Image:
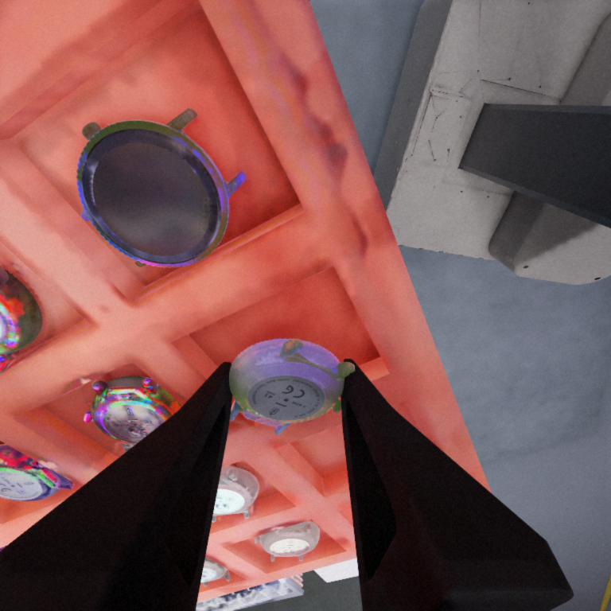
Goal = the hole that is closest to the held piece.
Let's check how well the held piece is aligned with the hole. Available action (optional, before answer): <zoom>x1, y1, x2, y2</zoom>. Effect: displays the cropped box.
<zoom>150, 110, 520, 480</zoom>
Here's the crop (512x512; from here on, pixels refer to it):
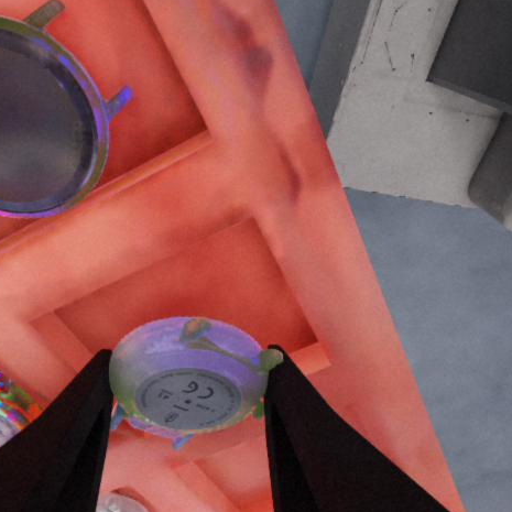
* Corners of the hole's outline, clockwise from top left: [26, 322], [252, 212], [332, 366], [143, 439]
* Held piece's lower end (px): [189, 366]
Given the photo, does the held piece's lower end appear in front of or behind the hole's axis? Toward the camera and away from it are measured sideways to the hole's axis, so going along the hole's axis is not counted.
Behind
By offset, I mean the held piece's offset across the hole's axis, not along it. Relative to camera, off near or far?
Far
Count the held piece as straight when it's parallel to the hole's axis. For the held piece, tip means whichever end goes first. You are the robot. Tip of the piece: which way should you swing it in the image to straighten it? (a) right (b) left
b
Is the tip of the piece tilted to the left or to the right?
The tip is tilted to the right.
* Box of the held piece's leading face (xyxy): [111, 311, 266, 410]
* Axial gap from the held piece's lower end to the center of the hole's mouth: 7.5 mm
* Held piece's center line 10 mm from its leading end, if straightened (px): [189, 394]
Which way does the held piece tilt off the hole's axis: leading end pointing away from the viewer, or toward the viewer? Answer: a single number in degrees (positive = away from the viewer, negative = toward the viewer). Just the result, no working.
-7.3
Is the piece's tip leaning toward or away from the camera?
It's leaning toward the camera.
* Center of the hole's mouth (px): [188, 345]
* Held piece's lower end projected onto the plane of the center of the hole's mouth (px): [189, 347]
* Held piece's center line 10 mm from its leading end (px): [188, 397]
